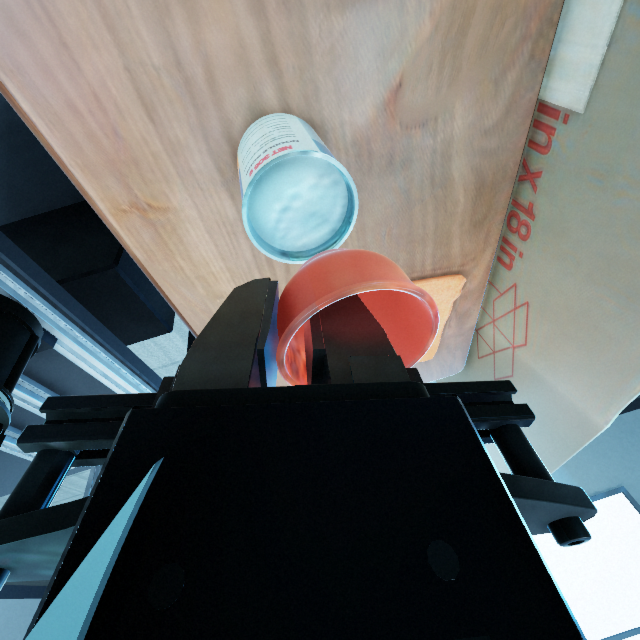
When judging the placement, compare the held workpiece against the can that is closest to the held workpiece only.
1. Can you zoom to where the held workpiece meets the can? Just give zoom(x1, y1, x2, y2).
zoom(140, 30, 460, 350)
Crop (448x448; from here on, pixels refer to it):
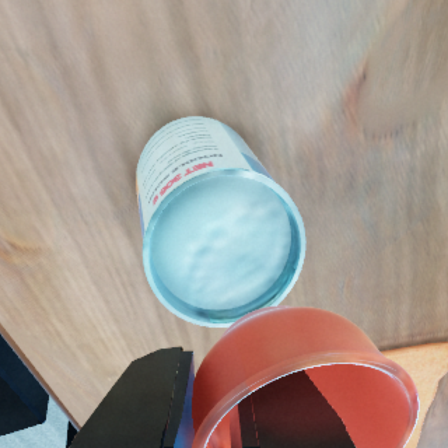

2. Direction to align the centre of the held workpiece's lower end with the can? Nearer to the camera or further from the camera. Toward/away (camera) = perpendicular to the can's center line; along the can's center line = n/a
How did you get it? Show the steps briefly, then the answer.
Leading end at (268, 352), can at (227, 259)
Gap along the axis ≈ 74.9 mm
Pushed straight in, it lands at (217, 227)
Its miss has a component of 32.6 px nearer to the camera
Scale that way ≈ 2.52 px/mm
Offset = 32.6 / 2.52 = 12.9 mm
=> Further

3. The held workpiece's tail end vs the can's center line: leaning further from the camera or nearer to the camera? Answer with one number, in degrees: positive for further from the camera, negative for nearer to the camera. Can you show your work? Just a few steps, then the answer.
If it were straight, the held workpiece would be seen about 41° from end-on
It's seen about 41° from end-on
Its tail end leans 41 - 41 = 0°
=> 0

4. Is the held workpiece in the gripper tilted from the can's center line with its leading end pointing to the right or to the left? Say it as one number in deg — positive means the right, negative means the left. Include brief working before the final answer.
Leading end at (268, 352)
10 mm back along its center line: (279, 378)
If it were straight, that would be at (279, 378)
The difference has a component of 0.4 px to the right
At about 4.28 px/mm, that's 0.4 / 4.28 = 0.1 mm
Its tail end leans asin(0.1 / 10) = 1° that way, so its leading end points to the left
=> -1
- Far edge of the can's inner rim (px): (251, 317)
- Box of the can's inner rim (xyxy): [148, 176, 299, 323]
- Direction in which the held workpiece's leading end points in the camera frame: [-0.23, -0.69, 0.69]
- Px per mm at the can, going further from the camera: 2.4
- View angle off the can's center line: 28 degrees
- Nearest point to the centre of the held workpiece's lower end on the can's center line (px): (278, 387)
